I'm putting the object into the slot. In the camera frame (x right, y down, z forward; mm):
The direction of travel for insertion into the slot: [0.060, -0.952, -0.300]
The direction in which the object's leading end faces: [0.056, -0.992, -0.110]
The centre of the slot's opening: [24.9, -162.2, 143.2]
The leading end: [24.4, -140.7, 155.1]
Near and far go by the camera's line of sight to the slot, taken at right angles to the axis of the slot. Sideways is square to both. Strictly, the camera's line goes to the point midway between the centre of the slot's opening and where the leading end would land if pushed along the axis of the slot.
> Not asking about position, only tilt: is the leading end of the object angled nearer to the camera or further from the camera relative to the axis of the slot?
further
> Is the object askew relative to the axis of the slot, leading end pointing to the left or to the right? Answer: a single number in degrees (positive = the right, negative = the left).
-1
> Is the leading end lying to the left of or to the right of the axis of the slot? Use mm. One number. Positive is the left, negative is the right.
0
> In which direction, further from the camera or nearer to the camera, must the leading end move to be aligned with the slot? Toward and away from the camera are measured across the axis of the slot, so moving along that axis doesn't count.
nearer
